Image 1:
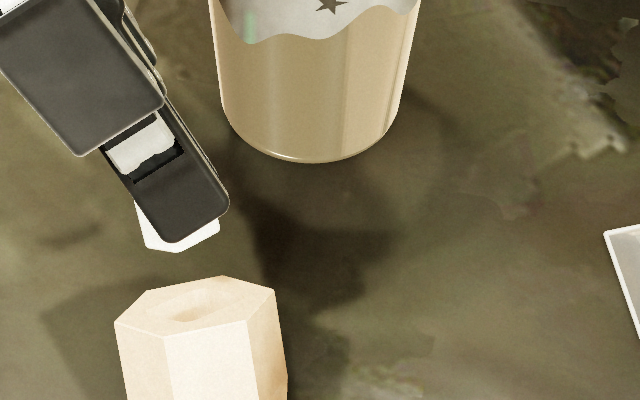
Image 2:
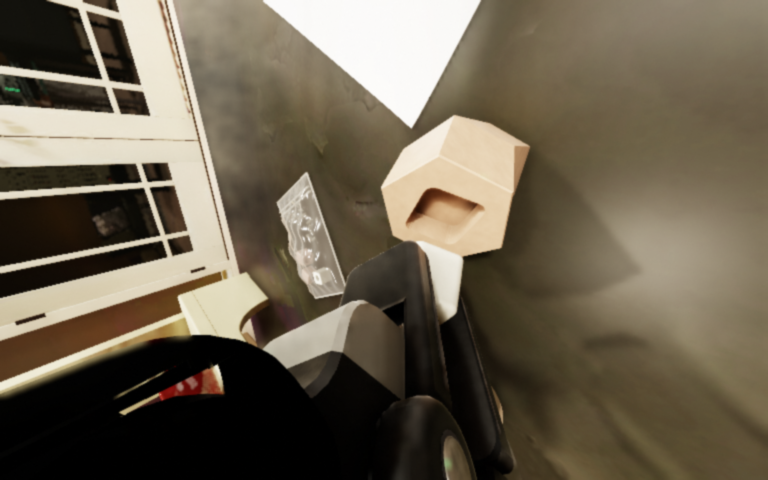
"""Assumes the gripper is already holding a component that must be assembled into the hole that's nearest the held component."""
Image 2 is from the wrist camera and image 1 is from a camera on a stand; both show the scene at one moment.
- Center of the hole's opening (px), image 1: (194, 304)
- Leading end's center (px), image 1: (183, 239)
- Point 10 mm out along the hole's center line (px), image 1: (188, 272)
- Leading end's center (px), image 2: (427, 263)
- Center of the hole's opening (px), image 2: (441, 218)
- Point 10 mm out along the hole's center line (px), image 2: (435, 239)
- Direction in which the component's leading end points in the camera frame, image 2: [0.32, -0.66, 0.68]
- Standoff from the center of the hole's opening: 20 mm
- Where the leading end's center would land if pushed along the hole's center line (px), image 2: (440, 218)
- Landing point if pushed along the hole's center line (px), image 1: (194, 304)
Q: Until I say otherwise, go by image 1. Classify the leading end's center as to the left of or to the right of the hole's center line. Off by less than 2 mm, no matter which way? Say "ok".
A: ok
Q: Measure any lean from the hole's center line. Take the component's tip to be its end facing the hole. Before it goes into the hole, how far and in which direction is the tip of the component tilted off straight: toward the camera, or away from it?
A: 3.7° away from the camera
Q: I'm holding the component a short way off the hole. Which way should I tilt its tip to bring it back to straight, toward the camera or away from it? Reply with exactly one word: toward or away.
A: toward
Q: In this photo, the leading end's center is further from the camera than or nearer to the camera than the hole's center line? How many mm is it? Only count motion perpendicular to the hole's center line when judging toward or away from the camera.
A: 0 mm
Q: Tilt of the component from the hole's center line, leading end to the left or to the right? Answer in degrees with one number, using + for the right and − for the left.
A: +4.2
